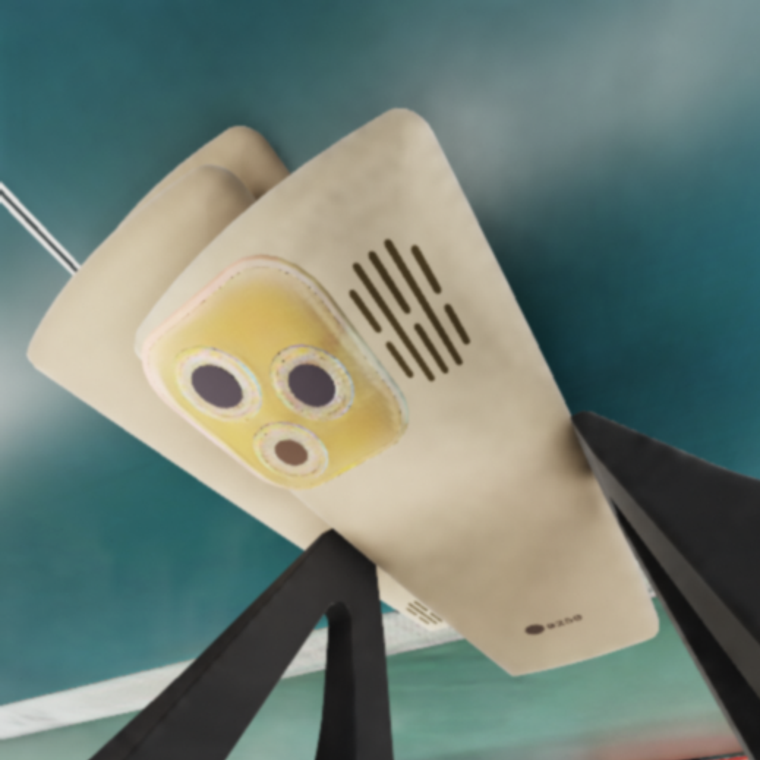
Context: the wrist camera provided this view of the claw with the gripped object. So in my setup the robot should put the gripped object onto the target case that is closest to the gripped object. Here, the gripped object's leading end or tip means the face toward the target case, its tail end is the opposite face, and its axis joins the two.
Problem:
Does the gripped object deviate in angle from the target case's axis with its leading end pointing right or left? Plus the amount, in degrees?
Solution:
1 deg right
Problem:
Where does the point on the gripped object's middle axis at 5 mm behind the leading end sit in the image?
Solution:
(488, 540)
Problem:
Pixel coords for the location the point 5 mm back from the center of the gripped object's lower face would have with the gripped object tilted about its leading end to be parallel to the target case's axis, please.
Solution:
(488, 541)
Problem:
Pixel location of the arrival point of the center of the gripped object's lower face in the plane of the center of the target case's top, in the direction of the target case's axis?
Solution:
(483, 501)
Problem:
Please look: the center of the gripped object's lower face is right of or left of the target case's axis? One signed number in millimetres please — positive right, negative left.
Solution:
29.8
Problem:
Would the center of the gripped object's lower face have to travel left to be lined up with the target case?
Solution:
Yes
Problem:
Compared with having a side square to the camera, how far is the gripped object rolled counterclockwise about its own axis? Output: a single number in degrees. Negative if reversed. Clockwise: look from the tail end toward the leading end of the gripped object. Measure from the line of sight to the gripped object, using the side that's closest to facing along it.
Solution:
24
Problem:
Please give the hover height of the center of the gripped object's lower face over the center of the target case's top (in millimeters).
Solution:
8.0
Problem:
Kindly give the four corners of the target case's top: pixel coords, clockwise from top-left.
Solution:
(180, 188), (547, 596), (434, 637), (18, 369)
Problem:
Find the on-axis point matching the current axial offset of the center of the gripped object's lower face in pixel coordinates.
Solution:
(361, 543)
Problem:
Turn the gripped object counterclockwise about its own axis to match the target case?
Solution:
Yes
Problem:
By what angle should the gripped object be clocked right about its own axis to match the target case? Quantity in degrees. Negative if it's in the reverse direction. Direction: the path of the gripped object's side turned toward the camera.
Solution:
-2
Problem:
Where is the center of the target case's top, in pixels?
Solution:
(366, 518)
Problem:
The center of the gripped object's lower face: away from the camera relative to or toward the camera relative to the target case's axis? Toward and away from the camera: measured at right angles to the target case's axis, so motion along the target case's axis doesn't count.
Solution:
Toward
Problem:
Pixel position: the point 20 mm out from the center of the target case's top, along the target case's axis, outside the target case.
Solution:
(350, 586)
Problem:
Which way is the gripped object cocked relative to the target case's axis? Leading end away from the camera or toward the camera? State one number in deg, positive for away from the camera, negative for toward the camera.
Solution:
1
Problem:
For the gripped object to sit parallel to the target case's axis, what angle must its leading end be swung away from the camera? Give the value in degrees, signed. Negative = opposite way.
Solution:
-1
